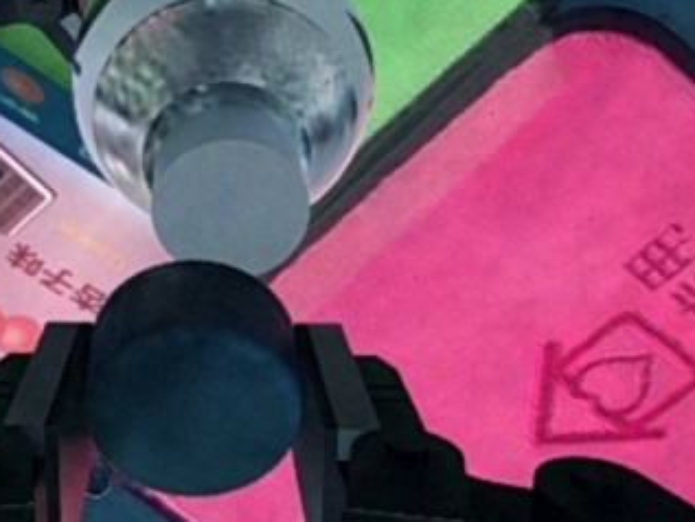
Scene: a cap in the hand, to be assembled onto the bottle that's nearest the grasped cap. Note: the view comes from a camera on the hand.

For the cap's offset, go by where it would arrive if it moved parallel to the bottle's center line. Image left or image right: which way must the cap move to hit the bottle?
Image right
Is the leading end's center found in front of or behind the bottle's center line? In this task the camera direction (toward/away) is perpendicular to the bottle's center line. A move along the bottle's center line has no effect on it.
behind
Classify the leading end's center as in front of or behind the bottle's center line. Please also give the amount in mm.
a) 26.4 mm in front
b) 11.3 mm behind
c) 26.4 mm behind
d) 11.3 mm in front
b
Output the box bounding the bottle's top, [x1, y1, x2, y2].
[152, 140, 310, 280]
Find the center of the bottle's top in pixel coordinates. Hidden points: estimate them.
(230, 212)
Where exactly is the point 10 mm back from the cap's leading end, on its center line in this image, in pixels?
(192, 385)
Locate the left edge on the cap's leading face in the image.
(91, 347)
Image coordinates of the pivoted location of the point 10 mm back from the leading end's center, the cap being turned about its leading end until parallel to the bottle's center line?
(193, 385)
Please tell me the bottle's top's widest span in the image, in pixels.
158
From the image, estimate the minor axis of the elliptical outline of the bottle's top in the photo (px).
140
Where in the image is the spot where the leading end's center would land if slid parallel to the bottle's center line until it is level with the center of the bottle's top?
(192, 270)
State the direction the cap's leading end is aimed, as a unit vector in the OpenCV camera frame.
[0.05, -0.44, 0.90]
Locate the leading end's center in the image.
(193, 345)
